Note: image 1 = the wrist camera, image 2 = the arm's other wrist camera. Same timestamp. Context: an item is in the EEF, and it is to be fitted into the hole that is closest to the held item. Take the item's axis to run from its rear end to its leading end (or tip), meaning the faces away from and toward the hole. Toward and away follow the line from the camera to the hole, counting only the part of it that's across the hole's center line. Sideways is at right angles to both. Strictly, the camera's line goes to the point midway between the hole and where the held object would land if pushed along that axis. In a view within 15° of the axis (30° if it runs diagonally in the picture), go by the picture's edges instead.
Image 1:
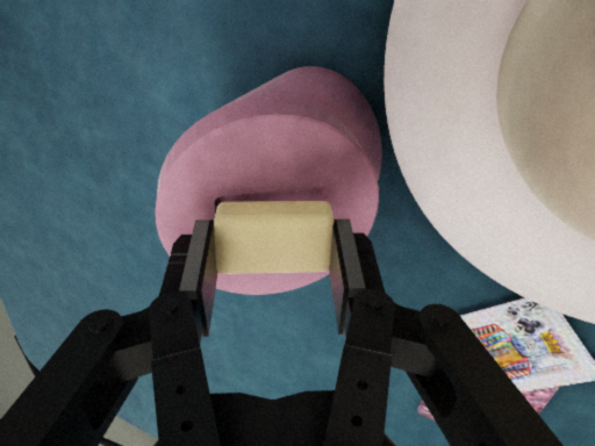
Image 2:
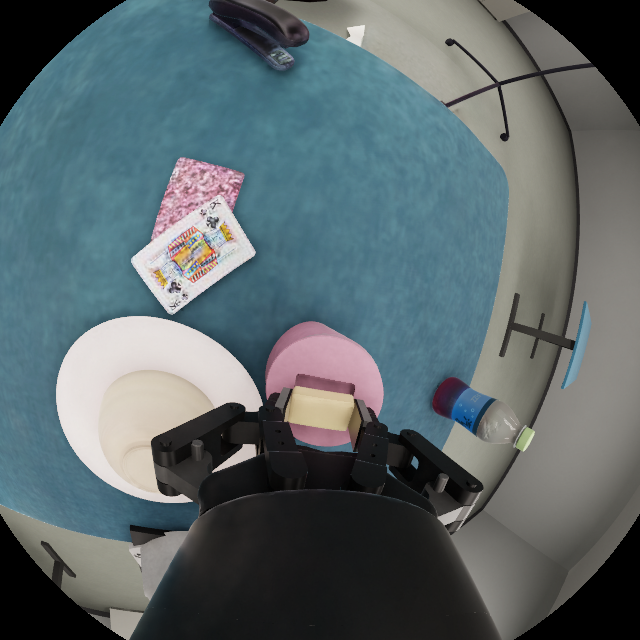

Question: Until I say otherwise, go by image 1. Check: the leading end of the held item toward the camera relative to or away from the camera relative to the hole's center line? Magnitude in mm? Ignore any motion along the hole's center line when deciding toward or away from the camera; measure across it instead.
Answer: 3 mm toward
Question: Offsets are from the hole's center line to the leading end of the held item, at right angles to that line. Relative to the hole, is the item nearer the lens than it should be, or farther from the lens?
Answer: Nearer
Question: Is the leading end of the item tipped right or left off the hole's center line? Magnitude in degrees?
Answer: 6° right
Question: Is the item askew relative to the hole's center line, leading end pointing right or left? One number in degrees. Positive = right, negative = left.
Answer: 6
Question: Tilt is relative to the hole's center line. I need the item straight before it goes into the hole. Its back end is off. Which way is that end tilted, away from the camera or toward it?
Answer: Toward the camera.
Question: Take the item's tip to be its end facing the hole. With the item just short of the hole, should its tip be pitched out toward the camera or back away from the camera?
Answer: Out toward the camera
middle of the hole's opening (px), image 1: (271, 218)
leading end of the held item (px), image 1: (273, 227)
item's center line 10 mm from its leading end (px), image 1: (273, 240)
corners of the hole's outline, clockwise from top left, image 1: (211, 197), (327, 185), (324, 237), (219, 249)
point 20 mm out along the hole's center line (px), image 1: (279, 251)
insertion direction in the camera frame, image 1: [-0.18, -0.62, 0.76]
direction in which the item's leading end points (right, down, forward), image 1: [-0.05, -0.48, 0.88]
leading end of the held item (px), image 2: (321, 403)
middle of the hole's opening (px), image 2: (322, 395)
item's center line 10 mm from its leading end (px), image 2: (320, 410)
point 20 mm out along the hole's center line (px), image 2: (318, 404)
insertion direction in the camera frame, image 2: [0.15, -0.05, 0.99]
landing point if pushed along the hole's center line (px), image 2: (322, 398)
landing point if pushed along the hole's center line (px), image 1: (270, 213)
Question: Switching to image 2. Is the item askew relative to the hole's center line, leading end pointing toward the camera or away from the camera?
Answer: toward
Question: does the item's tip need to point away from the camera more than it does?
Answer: yes
